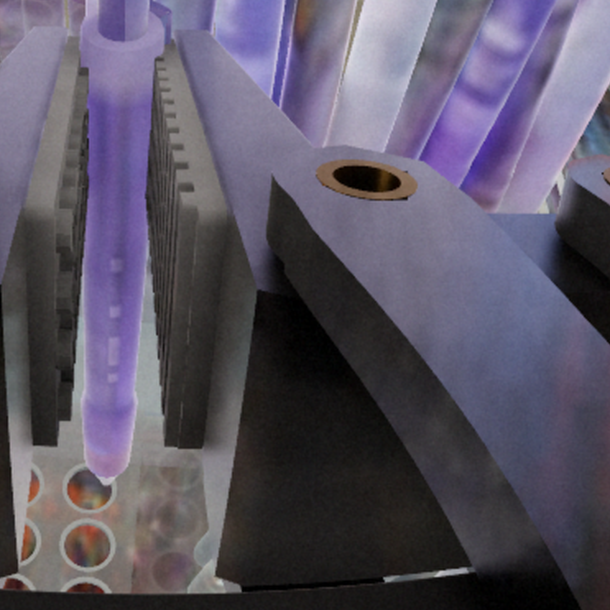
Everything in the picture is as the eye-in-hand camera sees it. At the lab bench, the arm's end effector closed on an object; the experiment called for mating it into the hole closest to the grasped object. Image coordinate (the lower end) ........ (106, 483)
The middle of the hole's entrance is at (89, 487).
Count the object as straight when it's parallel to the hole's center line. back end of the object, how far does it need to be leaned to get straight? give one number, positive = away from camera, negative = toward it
-6°
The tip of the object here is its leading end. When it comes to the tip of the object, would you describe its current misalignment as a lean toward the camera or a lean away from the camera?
Toward
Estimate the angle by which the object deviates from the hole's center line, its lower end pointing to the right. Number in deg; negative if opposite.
4
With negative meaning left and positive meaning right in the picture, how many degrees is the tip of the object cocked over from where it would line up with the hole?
4°
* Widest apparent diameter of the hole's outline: 46 px
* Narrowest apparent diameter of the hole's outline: 43 px
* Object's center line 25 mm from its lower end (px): (107, 440)
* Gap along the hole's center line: 0.0044 m
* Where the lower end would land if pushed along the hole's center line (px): (104, 488)
